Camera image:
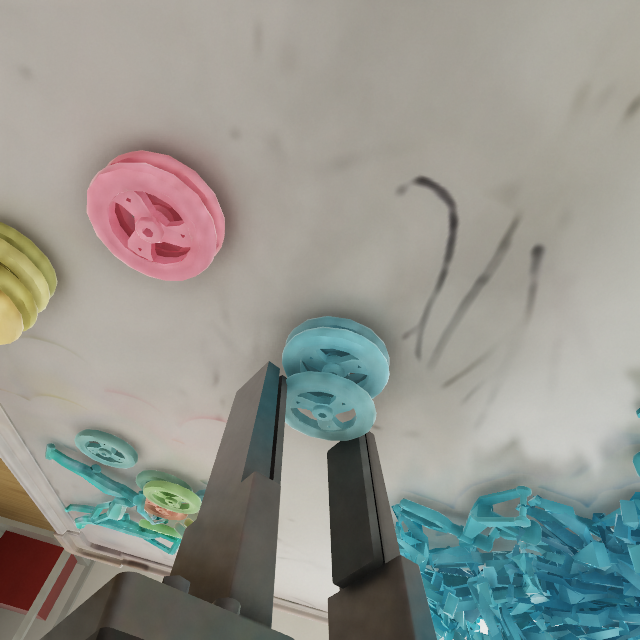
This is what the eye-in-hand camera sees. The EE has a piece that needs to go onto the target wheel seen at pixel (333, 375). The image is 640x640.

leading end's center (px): [325, 401]
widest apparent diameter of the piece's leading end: 101 px
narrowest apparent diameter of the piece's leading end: 58 px
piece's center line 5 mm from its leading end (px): [322, 415]
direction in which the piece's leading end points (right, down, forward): [0.20, -0.69, 0.70]
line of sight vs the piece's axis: 56 degrees

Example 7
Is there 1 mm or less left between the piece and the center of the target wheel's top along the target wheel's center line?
yes
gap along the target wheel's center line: 0.7 mm
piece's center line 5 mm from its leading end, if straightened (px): [322, 415]
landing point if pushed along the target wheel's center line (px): [326, 399]

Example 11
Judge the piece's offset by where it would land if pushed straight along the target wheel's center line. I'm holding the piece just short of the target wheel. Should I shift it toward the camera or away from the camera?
I should shift it toward the camera.

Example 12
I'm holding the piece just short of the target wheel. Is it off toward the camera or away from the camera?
It's off away from the camera.
